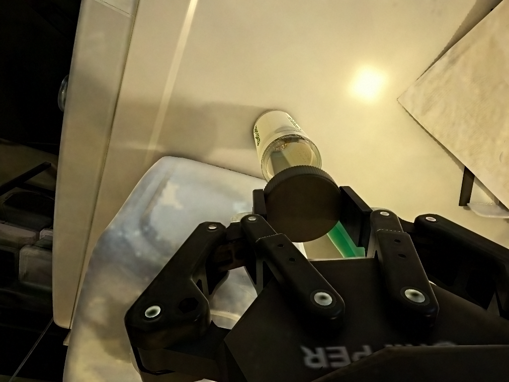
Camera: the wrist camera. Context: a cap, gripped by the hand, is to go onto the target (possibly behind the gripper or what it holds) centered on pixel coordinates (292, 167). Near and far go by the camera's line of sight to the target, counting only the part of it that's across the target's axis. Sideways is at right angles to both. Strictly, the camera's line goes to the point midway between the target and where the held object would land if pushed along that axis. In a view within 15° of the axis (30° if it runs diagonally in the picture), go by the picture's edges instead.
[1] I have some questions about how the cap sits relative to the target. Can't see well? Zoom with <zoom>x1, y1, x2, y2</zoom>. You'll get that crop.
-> <zoom>220, 110, 380, 270</zoom>
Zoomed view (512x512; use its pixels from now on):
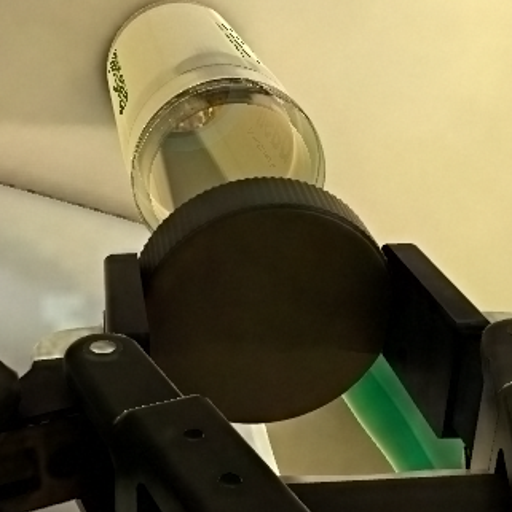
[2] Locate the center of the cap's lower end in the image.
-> (253, 290)
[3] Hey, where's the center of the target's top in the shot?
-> (231, 183)
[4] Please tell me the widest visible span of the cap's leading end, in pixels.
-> 250 px
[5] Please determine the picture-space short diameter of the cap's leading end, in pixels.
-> 209 px
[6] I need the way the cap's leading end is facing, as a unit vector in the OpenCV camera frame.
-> [-0.05, -0.47, 0.88]
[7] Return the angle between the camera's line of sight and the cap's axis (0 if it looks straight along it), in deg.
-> 33°
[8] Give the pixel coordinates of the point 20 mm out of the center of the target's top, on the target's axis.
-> (249, 219)
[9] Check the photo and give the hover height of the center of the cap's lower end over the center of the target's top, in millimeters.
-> 30.9 mm
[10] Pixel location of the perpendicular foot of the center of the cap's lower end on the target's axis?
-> (260, 242)
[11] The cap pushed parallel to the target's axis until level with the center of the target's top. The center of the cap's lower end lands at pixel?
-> (226, 226)
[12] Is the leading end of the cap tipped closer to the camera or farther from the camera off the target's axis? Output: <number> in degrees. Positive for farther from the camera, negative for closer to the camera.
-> 0
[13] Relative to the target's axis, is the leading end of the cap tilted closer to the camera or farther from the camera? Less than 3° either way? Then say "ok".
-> ok
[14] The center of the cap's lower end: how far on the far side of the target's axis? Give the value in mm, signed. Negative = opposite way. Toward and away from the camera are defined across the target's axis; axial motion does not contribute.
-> 9.7
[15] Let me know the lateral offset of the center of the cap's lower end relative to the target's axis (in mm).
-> 11.0 mm
